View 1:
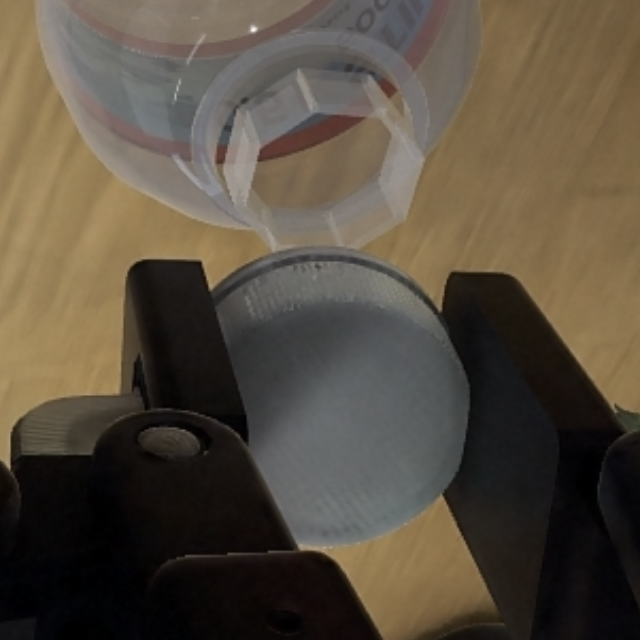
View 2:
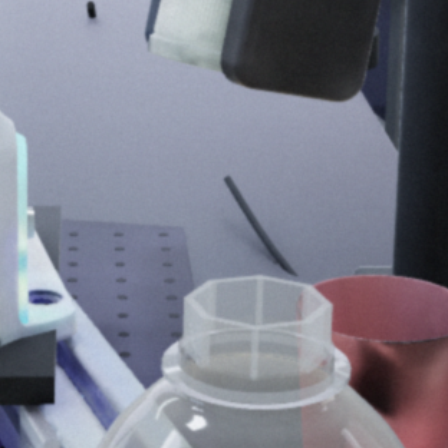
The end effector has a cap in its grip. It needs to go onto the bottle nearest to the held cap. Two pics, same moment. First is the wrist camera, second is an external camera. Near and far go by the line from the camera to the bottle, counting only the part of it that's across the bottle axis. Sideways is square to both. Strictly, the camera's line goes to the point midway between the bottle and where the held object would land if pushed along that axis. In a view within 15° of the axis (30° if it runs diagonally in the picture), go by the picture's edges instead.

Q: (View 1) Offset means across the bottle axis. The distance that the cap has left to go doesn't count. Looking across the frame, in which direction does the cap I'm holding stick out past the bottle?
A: To the left.
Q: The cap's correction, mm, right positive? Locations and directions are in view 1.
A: 9.3 mm
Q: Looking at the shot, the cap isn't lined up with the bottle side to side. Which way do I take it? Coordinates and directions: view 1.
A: Right
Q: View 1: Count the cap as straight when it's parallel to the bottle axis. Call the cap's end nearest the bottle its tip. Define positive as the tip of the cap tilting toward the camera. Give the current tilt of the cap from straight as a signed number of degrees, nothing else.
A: -14
